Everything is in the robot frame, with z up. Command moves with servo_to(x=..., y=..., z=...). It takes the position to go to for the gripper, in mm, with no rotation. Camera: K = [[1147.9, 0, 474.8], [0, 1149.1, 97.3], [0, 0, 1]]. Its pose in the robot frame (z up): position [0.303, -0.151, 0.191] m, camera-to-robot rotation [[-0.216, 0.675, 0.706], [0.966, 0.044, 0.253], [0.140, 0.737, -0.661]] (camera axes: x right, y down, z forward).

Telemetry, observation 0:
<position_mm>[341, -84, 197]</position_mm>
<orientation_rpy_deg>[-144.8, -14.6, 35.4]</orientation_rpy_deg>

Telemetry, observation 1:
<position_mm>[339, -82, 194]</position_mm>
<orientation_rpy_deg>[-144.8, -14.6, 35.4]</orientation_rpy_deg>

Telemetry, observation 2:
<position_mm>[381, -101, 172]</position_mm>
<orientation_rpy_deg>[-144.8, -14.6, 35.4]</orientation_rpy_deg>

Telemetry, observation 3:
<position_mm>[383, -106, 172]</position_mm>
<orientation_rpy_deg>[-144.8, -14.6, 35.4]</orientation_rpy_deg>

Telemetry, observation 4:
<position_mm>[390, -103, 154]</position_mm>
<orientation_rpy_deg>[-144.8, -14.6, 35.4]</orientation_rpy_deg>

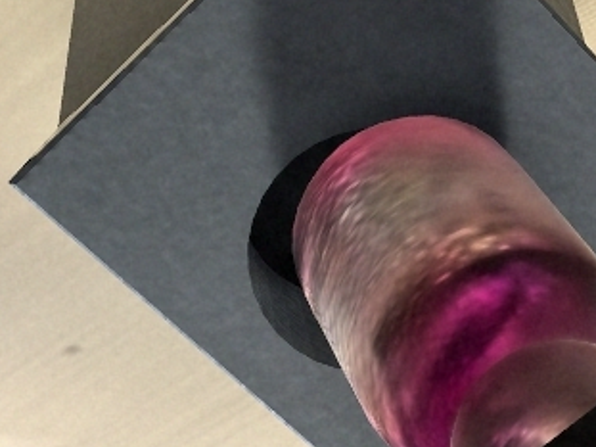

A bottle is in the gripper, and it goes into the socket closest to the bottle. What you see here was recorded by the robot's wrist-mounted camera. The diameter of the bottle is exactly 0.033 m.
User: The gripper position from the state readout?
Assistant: [390, -103, 154]

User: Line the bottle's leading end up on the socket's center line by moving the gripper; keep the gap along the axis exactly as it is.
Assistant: servo_to(x=394, y=-106, z=158)

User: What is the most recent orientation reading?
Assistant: [-144.8, -14.6, 35.4]
